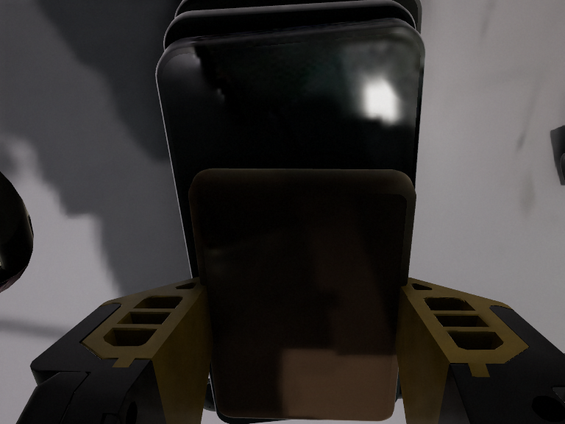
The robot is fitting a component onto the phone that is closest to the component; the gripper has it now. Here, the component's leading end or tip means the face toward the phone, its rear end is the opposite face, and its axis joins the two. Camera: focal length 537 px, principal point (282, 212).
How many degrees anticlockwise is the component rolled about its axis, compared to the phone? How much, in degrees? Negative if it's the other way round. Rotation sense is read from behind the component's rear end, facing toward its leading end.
-1
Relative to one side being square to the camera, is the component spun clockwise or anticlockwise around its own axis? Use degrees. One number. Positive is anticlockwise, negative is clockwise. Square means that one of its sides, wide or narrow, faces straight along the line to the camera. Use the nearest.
2
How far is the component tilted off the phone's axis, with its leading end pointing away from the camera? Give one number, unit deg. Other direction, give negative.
1
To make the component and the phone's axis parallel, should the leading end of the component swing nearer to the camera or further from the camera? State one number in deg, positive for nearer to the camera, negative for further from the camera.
1
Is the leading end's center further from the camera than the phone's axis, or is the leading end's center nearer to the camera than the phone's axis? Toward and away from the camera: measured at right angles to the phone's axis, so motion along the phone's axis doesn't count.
Further
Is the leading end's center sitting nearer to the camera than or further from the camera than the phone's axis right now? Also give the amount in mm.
6.2 mm further
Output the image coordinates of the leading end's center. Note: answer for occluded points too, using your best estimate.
(303, 296)
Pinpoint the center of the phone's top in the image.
(301, 269)
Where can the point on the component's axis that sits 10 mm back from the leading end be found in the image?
(303, 316)
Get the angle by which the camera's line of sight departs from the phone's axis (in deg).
37
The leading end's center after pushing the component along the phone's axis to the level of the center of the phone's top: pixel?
(301, 283)
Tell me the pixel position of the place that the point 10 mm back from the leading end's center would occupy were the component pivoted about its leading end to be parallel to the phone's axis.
(306, 316)
